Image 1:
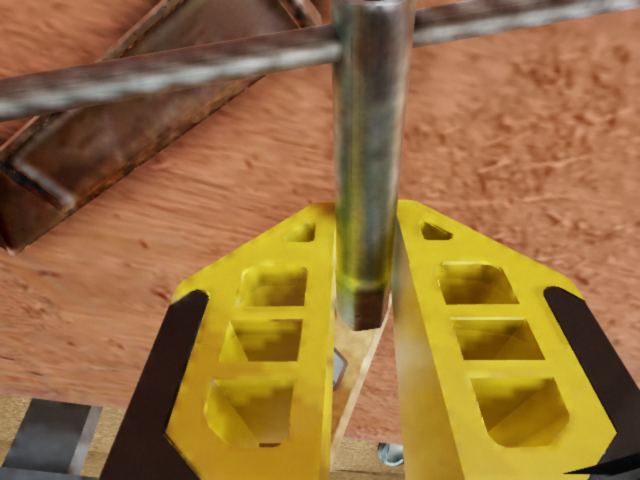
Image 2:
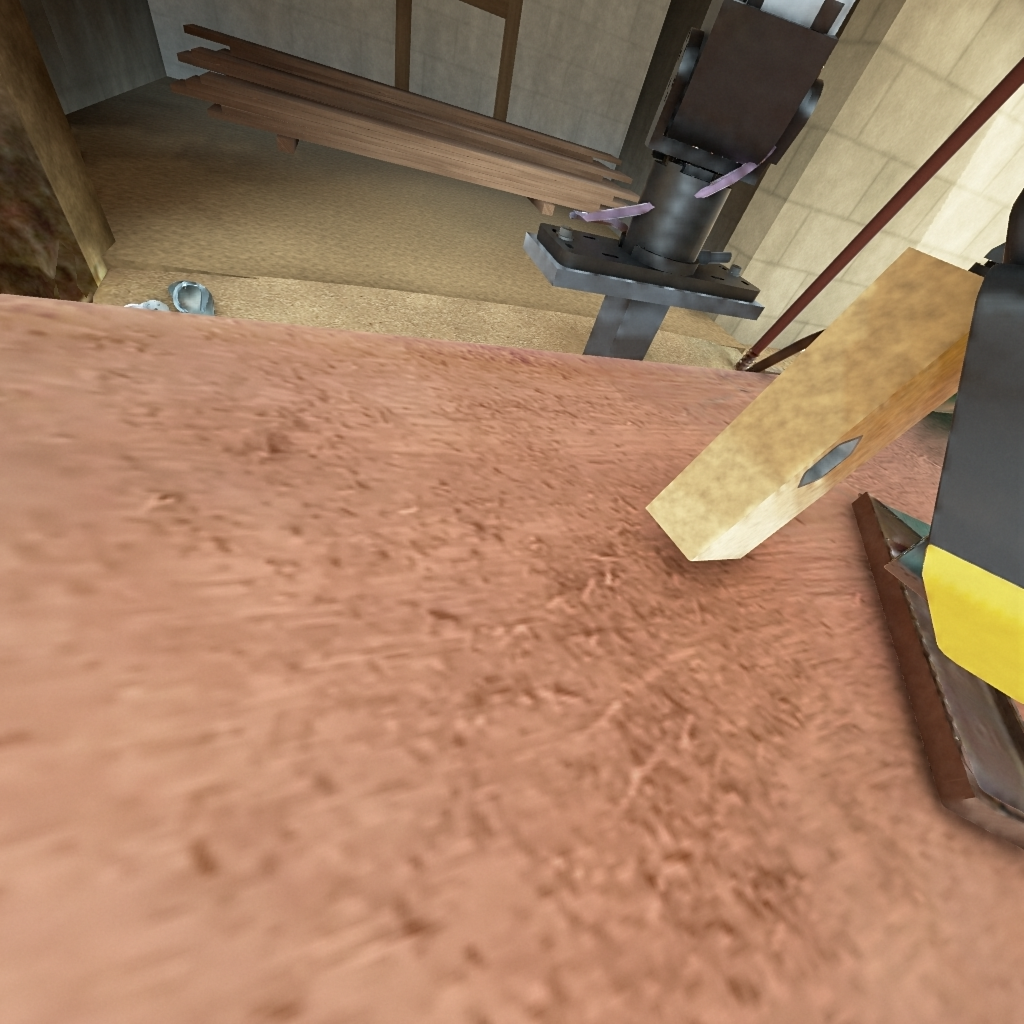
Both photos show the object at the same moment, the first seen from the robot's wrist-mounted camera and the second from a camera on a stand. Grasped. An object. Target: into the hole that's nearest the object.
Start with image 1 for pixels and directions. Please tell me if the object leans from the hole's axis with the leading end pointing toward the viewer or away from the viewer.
away
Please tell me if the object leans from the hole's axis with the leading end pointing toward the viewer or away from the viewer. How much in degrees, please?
away, 2°
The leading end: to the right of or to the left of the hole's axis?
right
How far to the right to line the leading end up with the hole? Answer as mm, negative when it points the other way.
-10.6
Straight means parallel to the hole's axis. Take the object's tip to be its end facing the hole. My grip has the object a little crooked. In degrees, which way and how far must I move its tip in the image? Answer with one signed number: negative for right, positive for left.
4°
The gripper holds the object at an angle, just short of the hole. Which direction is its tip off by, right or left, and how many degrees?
Right, 4 degrees
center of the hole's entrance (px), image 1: (313, 365)
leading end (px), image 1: (362, 311)
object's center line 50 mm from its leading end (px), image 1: (368, 131)
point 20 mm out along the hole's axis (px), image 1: (316, 321)
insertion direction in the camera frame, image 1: [-0.04, 0.71, 0.70]
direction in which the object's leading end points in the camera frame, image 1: [0.04, 0.69, 0.72]
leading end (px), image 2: (910, 547)
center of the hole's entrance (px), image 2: (828, 462)
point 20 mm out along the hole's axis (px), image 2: (901, 520)
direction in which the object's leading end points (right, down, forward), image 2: [-0.51, -0.70, 0.51]
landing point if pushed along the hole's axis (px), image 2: (809, 465)
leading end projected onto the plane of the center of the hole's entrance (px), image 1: (352, 370)
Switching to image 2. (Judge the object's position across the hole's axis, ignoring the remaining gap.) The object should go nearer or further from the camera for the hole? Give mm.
Further, 10.1 mm.
